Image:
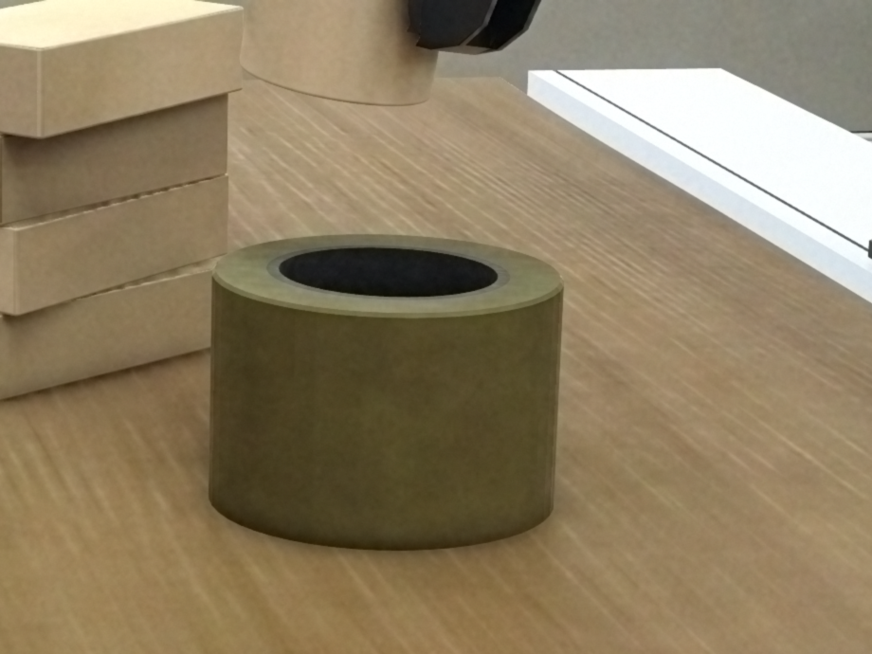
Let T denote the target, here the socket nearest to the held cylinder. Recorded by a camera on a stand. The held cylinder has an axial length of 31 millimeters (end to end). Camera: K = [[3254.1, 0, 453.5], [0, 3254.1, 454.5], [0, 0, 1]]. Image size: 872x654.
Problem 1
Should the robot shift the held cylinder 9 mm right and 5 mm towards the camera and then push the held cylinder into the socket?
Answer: Not yet. Swing the held cylinder's top 8° left and 2° away from the camera, pivoting on its leading end. Then make that move, and slide it straight in.
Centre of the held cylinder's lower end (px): [335, 80]
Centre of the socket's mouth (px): [388, 271]
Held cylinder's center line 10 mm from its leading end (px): [346, 13]
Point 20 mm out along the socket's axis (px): [392, 138]
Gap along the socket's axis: 27 mm
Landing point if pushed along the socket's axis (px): [330, 261]
